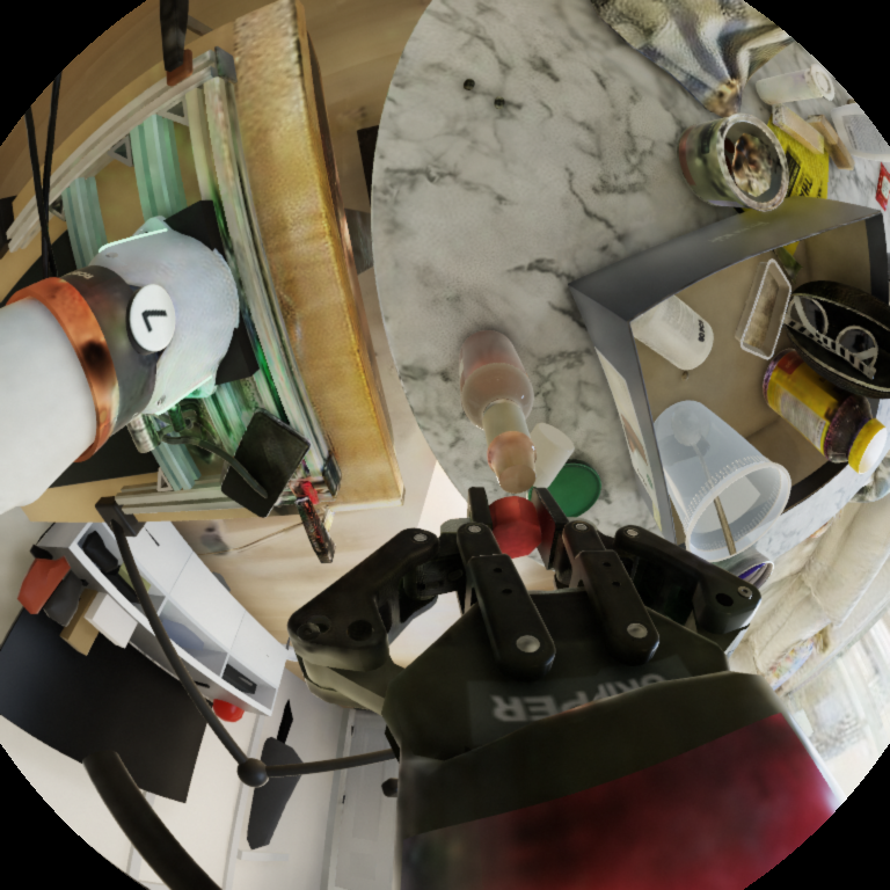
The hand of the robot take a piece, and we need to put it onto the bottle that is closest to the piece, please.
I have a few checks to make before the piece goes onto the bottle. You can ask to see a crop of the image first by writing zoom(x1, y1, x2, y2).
zoom(450, 450, 570, 570)
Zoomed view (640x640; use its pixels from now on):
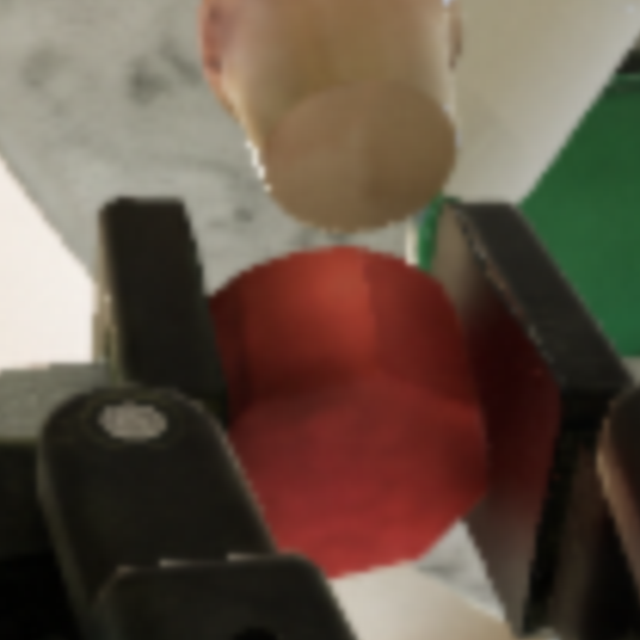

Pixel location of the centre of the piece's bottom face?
(319, 356)

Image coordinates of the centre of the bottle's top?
(360, 159)

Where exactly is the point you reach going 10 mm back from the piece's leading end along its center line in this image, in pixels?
(334, 443)

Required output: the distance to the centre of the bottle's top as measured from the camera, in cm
17.8 cm

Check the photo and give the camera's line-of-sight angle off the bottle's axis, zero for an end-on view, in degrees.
40°

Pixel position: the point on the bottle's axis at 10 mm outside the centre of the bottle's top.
(376, 232)

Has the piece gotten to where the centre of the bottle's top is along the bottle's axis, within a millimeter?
no

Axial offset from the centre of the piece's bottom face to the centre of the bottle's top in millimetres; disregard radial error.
20.5 mm

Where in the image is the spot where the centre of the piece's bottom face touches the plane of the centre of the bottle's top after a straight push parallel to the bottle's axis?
(292, 199)

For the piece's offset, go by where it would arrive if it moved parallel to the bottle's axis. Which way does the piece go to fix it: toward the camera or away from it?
Toward the camera, 3.0 mm.

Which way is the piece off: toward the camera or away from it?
Away from the camera, 3.0 mm.

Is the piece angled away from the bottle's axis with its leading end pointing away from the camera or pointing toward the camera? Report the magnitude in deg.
0°

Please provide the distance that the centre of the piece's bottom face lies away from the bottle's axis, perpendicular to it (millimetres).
7.4 mm
